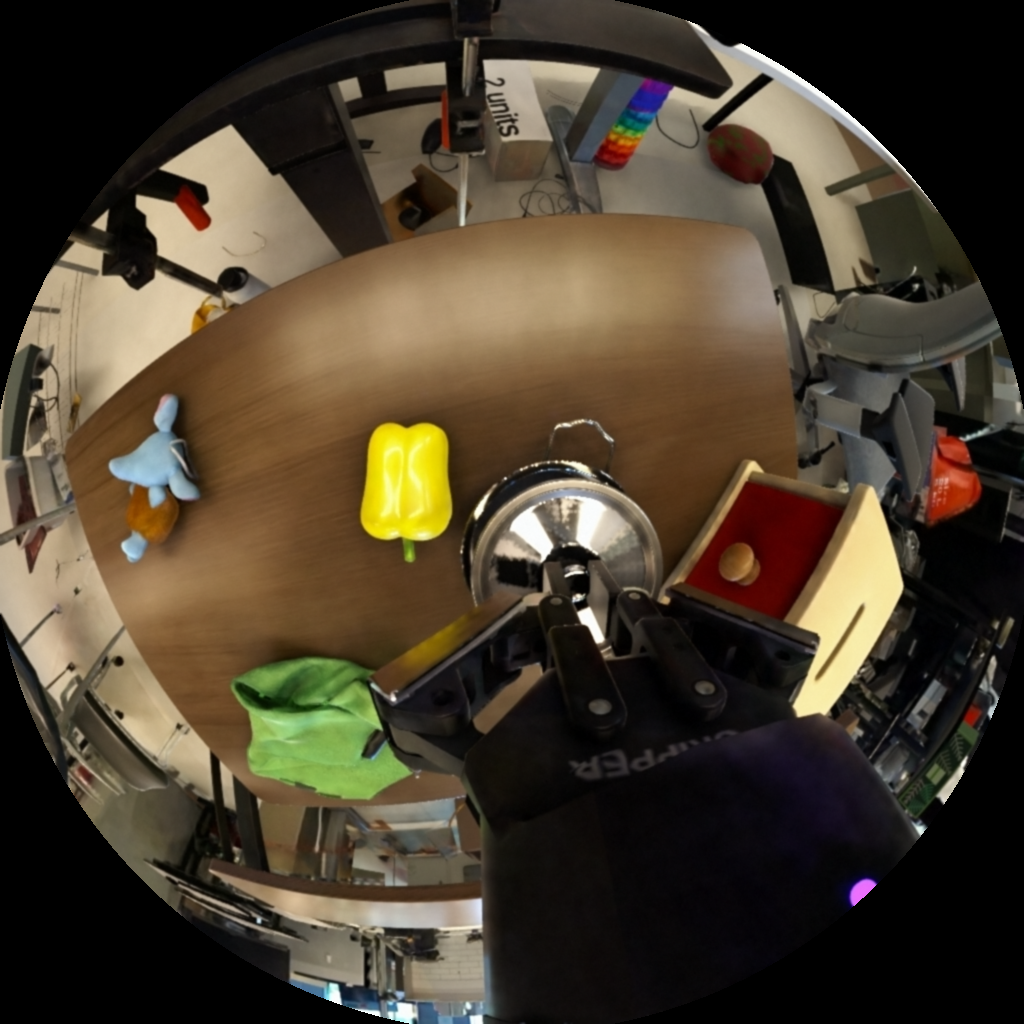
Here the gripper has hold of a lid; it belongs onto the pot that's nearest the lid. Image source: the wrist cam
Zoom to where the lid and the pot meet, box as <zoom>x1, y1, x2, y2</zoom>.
<zoom>340, 380, 730, 770</zoom>
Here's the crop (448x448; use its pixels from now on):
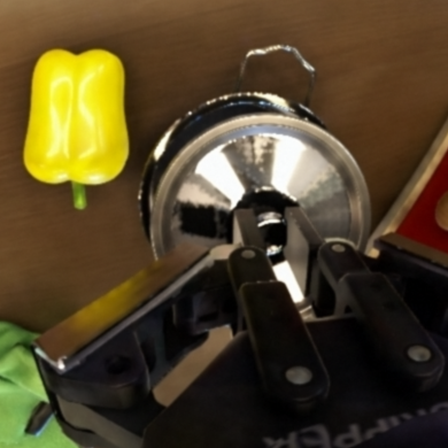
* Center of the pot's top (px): [248, 201]
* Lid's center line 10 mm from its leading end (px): [268, 233]
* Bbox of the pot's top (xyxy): [138, 92, 345, 292]
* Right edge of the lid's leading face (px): [355, 220]
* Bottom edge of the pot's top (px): [243, 292]
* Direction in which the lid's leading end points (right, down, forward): [-0.02, -0.07, 1.00]
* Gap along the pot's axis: 14.9 mm
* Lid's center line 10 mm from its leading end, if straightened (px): [271, 237]
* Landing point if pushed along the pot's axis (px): [255, 213]
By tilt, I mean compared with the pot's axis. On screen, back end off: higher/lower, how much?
Higher, 11°
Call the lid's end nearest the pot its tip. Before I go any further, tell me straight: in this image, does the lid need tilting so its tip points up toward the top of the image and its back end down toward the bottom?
Yes
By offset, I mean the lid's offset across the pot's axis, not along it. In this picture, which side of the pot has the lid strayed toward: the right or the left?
It has strayed toward the right.
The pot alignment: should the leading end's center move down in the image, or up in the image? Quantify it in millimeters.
6.4 mm up
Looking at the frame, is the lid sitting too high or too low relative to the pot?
Too low
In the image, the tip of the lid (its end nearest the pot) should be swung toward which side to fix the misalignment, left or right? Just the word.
left
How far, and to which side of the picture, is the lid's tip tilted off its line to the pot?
7° to the right
